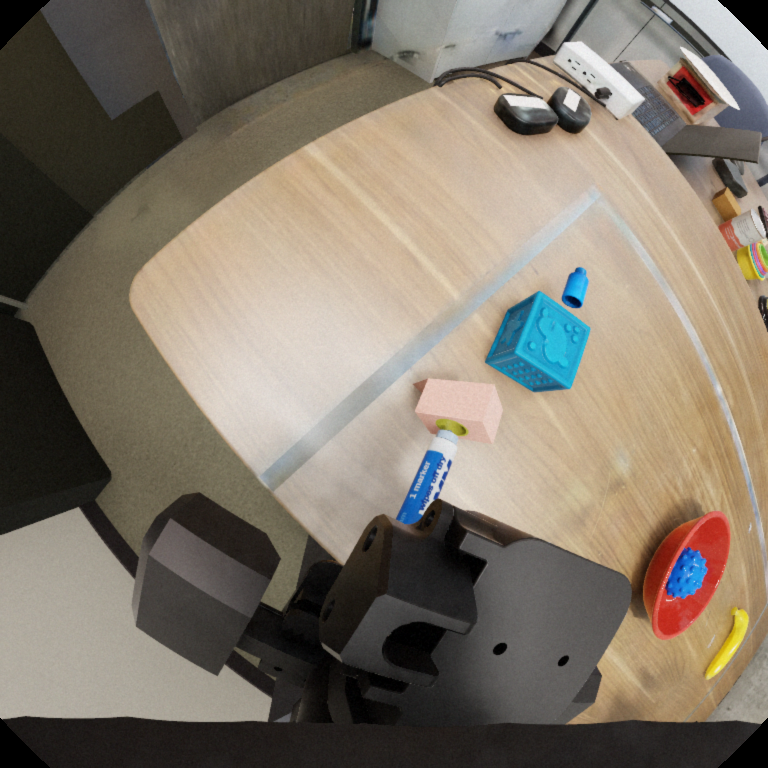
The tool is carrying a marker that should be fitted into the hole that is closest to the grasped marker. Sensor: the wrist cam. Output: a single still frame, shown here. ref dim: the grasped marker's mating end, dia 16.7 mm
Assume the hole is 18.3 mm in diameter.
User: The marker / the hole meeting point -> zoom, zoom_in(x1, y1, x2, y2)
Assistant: zoom_in(360, 390, 490, 520)
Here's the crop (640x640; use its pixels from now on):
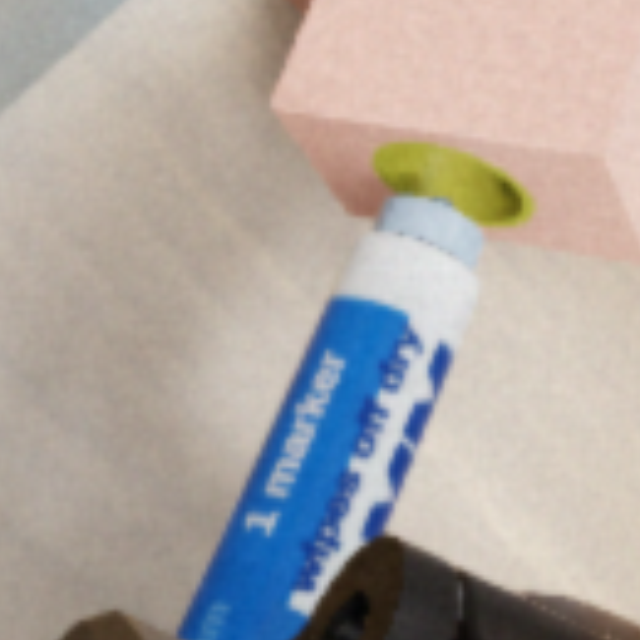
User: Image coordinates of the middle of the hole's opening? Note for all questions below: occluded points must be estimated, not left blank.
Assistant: (453, 185)
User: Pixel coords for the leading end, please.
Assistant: (443, 197)
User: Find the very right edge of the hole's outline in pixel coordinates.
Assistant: (522, 210)
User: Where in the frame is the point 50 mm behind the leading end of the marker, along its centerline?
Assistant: (285, 573)
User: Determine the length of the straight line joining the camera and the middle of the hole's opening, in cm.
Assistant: 21.5 cm
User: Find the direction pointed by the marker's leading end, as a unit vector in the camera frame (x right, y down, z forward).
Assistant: [0.42, -0.80, 0.43]
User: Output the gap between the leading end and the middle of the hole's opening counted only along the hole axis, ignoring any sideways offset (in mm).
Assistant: 2.8 mm
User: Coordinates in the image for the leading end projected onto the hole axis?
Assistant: (445, 205)
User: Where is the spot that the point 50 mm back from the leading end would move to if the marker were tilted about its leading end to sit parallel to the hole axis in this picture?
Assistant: (297, 579)
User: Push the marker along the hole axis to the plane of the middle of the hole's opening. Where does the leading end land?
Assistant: (450, 178)
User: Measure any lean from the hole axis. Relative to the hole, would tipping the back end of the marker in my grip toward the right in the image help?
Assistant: Yes
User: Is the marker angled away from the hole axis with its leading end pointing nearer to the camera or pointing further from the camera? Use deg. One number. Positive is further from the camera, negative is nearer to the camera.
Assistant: 1
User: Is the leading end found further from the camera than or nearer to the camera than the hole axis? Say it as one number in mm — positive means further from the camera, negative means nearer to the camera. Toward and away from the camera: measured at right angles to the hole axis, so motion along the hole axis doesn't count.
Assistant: -2.0
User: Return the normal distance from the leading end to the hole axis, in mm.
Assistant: 2.1 mm
